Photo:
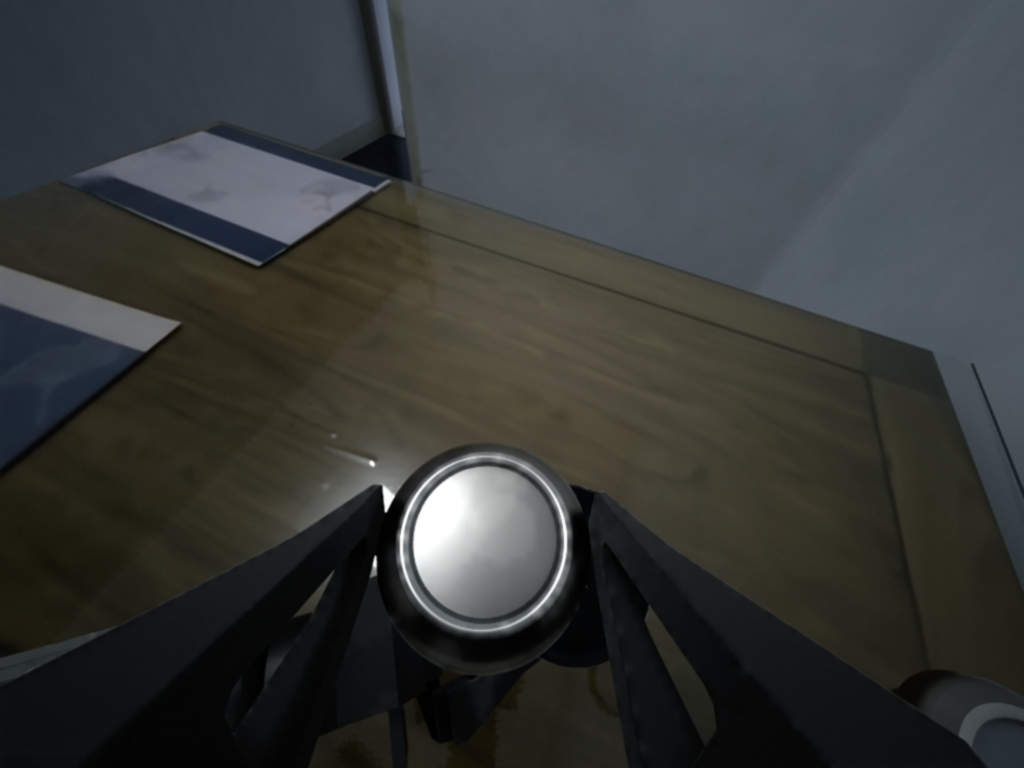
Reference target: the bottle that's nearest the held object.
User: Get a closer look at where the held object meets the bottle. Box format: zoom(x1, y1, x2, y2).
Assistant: zoom(100, 228, 640, 768)
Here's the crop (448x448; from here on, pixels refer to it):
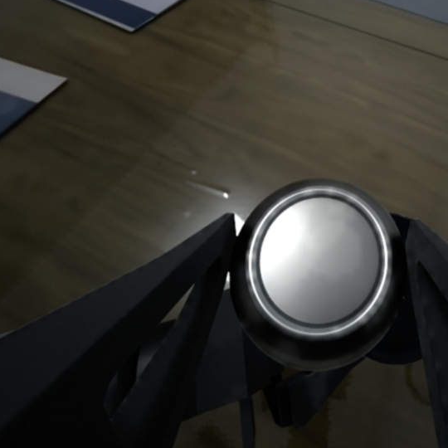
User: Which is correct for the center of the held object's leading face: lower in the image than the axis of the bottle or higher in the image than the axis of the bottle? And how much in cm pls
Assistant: Higher, 0.24 cm
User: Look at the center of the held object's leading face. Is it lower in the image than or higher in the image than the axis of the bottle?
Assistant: Higher
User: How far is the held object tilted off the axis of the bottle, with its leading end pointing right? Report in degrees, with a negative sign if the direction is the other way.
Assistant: 0
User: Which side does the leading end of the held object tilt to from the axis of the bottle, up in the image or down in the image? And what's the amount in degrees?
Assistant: 0°
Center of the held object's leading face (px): (320, 261)
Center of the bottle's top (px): (390, 278)
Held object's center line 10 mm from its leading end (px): (320, 254)
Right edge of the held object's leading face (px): (403, 262)
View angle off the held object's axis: 12°
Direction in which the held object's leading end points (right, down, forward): [-0.06, 0.59, 0.81]
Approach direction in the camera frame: [-0.07, 0.58, 0.81]
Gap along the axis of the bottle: 2.01 cm
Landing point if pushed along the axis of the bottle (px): (319, 271)
